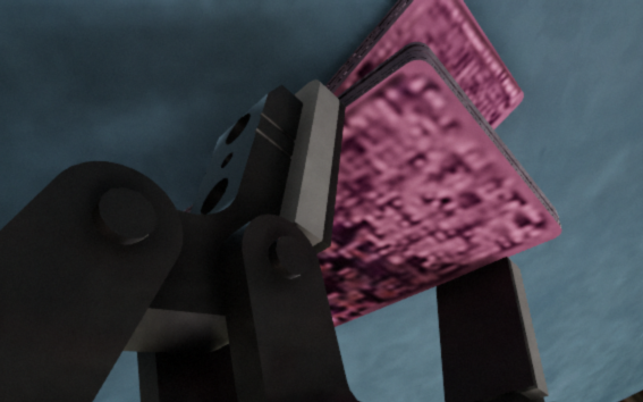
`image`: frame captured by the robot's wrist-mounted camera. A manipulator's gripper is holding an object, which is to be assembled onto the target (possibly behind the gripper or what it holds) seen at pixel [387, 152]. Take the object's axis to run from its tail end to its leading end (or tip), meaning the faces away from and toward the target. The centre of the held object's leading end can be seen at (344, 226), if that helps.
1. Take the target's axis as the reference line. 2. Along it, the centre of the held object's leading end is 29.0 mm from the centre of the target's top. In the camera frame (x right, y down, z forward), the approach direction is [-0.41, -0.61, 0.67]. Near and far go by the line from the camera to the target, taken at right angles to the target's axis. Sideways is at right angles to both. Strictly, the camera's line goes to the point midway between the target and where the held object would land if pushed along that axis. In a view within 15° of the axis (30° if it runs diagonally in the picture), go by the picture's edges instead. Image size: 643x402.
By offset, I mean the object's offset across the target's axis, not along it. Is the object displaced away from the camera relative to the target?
No
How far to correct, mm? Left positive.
-22.5 mm
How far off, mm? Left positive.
22.5 mm
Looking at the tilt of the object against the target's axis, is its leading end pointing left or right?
right
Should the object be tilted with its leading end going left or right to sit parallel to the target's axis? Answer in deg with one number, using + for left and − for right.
27
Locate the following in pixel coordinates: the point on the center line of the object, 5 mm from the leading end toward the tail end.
(343, 241)
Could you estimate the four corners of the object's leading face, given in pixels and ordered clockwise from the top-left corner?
(149, 236), (419, 34), (561, 215), (306, 324)
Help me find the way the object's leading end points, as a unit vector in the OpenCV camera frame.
[0.04, -0.75, 0.65]
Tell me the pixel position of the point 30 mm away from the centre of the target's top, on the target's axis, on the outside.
(435, 207)
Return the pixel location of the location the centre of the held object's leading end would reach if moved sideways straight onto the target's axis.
(433, 205)
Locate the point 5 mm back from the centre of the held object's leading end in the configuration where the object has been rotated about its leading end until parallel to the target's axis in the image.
(352, 238)
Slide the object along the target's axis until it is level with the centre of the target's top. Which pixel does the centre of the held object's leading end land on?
(307, 167)
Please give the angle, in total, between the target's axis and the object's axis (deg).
28°
